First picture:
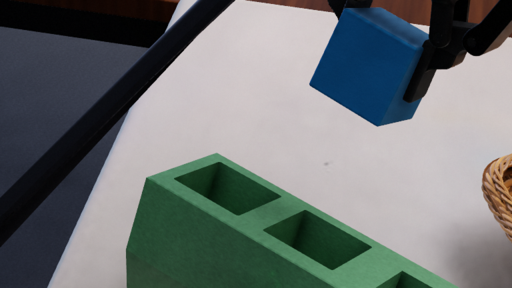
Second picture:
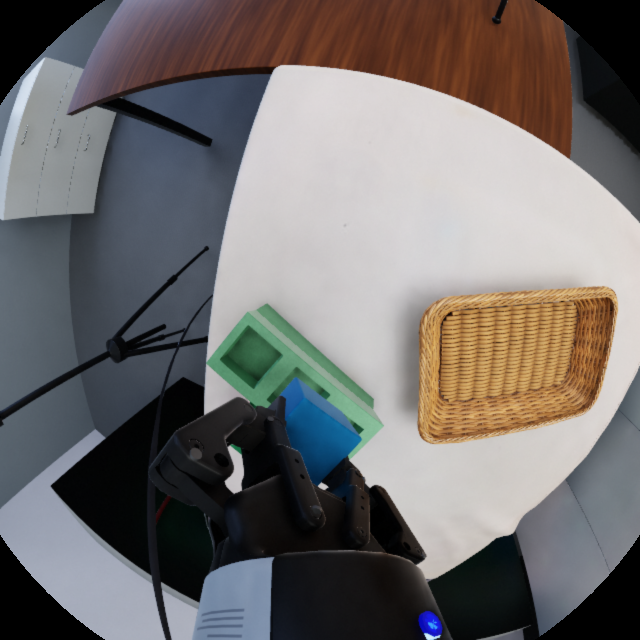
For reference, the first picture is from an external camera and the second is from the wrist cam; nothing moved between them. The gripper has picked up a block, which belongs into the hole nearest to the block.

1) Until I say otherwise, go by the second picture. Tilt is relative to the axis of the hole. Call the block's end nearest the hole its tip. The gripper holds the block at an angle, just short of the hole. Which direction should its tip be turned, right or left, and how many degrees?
Right, 7 degrees
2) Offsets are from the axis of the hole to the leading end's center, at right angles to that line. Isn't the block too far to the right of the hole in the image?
Yes
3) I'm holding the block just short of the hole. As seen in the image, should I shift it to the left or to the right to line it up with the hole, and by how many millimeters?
To the left, 1.1 mm
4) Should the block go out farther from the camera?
Yes
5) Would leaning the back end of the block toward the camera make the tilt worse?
Yes
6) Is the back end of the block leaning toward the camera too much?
Yes
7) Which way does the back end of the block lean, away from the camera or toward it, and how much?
Toward the camera, 2 degrees.
